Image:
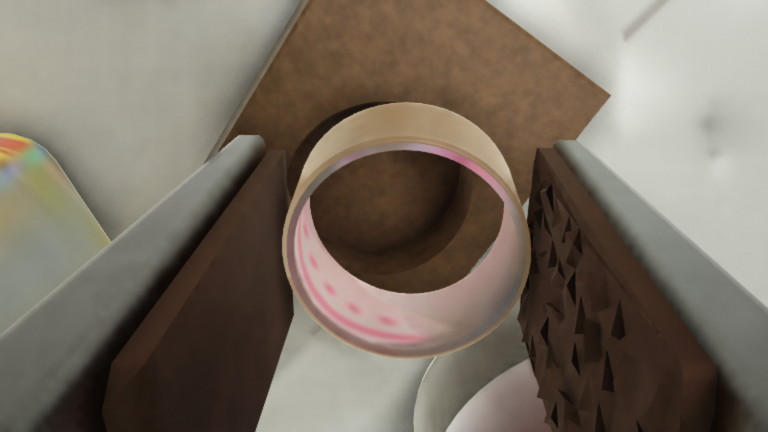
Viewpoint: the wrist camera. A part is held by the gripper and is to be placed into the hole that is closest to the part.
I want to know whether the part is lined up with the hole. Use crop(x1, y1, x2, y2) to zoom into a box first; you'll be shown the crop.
crop(110, 0, 540, 430)
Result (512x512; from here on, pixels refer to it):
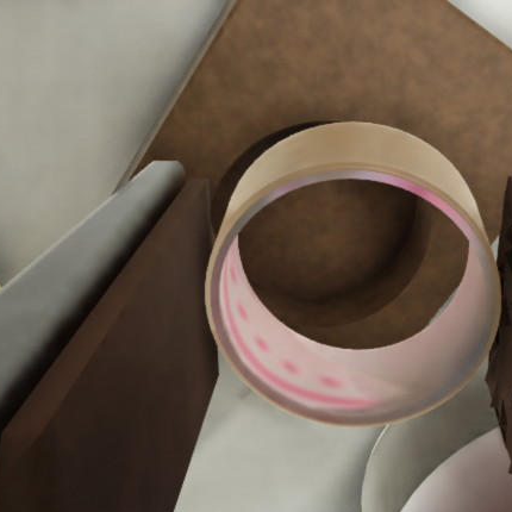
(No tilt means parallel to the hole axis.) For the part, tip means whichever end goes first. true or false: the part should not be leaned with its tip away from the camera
true
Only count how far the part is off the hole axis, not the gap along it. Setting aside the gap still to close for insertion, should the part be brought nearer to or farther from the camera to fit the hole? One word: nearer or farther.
farther
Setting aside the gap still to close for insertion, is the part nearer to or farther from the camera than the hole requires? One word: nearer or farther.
nearer
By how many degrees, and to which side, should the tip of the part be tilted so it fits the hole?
8.9° to the left
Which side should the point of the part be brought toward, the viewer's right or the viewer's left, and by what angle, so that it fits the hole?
The viewer's left, 8.9°
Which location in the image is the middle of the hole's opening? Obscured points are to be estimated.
(321, 231)
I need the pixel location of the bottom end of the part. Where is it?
(351, 249)
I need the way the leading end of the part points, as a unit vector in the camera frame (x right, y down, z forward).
[0.04, -0.39, 0.92]
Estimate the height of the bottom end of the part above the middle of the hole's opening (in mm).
29.6 mm
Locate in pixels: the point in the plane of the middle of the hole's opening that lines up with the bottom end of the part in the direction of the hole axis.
(320, 169)
